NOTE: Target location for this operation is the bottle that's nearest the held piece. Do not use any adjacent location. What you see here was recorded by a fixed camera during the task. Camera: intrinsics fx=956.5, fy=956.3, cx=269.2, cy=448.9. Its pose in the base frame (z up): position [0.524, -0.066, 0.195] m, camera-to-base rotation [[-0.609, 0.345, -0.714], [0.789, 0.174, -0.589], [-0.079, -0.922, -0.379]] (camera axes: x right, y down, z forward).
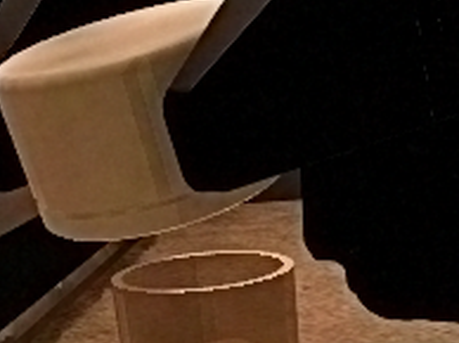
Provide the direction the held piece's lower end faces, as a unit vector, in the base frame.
[-0.25, 0.00, -0.97]

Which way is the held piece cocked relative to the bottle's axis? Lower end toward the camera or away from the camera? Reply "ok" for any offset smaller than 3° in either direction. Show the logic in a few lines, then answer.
If it were straight, the held piece would be seen about 83° from end-on
It's seen about 73° from end-on
Its rear end leans 83 - 73 = 10° toward the camera, so its lower end points away from the camera
Answer: Away

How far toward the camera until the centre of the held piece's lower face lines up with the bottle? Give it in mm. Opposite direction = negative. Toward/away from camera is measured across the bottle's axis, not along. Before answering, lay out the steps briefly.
Lower end at (167, 188), bottle at (202, 269)
Gap along the axis ≈ 11.5 mm
Pushed straight on, it lands at (177, 276)
Its miss has a component of 4.5 px toward the camera
Scale that way ≈ 1.5 px/mm
Offset = 4.5 / 1.5 = 3.0 mm
Answer: -3.0

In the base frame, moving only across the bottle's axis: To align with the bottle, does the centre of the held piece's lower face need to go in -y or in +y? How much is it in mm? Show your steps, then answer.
Move right ≈ 3.5 mm, along [-0.69, 0.73, 0.00]
Move away from the camera ≈ 3.0 mm, along [-0.73, -0.69, 0.00]
y: 3.5 × 0.73 + 3.0 × -0.69 = 0.5 mm
Answer: +y, 0.5 mm

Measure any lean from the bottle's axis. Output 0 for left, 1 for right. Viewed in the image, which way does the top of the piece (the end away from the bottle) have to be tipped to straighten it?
1

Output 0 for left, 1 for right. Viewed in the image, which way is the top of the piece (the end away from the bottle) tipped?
0

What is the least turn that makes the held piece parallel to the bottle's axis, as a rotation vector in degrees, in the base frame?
[0, -14, 0]

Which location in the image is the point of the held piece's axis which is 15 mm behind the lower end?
(131, 68)

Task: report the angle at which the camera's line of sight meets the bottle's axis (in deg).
79°

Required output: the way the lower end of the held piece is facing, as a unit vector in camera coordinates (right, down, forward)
[0.23, 0.81, 0.54]

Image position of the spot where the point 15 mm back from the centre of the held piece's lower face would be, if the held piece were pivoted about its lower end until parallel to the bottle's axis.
(152, 62)
